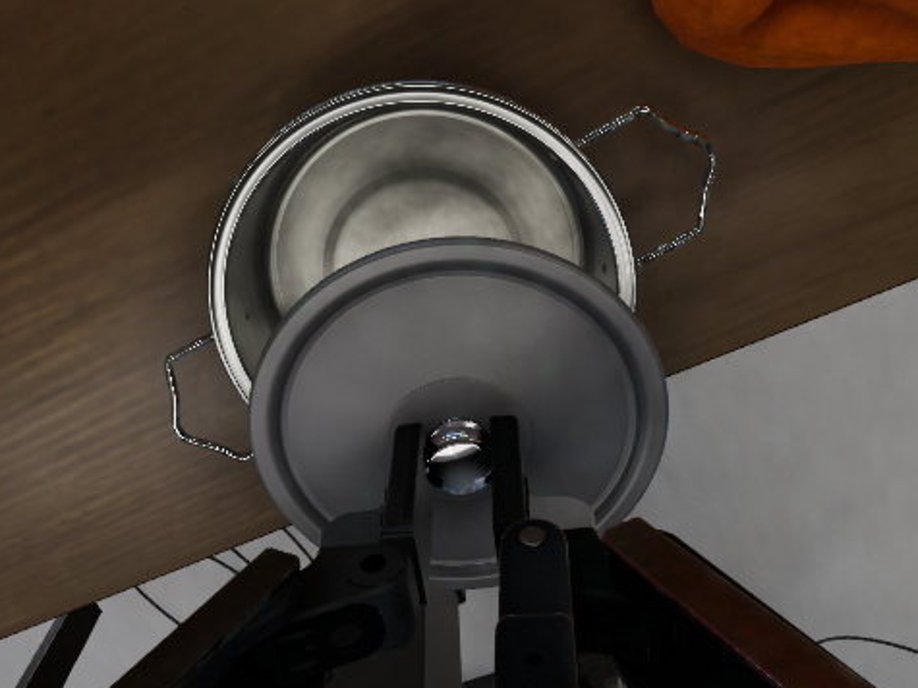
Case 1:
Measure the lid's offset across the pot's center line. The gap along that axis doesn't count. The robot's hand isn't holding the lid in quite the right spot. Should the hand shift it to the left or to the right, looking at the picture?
It should shift it to the left.
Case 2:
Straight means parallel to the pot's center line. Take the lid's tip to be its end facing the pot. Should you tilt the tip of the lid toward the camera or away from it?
away
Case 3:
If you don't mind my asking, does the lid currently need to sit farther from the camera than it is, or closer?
closer
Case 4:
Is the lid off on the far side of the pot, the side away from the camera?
Yes
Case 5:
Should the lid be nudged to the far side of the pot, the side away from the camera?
No
